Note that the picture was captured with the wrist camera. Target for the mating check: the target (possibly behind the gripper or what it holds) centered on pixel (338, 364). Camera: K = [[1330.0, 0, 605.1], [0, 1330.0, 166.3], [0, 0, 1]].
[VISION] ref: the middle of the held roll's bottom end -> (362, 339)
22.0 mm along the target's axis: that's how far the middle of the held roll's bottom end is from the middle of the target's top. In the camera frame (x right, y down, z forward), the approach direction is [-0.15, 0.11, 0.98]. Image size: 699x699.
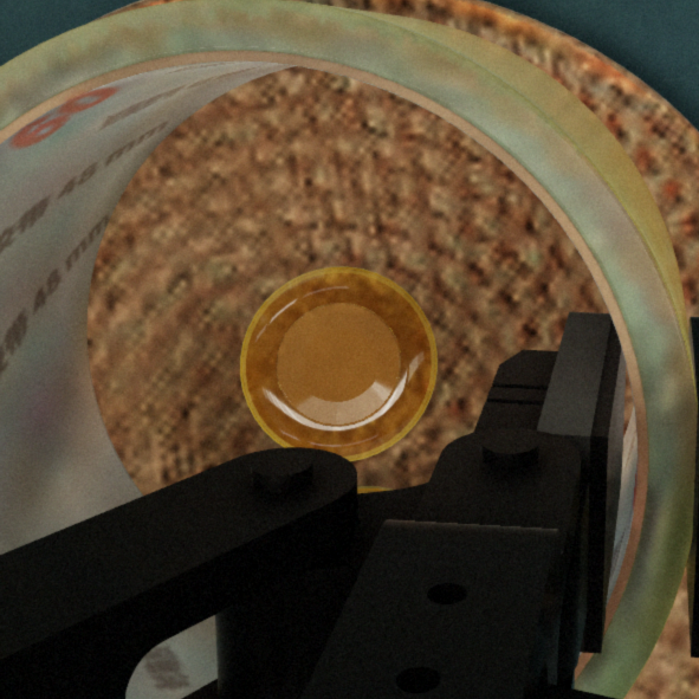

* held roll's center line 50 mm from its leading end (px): (254, 445)
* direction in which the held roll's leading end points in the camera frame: [0.03, -0.09, 1.00]
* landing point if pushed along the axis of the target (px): (367, 335)

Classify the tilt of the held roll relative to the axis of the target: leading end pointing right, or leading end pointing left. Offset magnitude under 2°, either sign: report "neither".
right

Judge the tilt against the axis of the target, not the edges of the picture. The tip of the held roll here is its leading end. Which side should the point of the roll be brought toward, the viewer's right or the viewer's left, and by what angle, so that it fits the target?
The viewer's left, 10°

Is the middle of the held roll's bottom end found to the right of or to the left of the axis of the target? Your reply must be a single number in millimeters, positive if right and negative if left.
4.2

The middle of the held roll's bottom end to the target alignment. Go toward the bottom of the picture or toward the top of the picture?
down

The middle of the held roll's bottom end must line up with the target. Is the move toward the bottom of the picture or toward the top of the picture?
down

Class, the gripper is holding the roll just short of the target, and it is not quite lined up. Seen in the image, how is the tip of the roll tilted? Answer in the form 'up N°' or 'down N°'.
up 11°

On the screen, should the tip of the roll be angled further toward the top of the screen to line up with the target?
No
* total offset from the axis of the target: 6.0 mm
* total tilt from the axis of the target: 15°
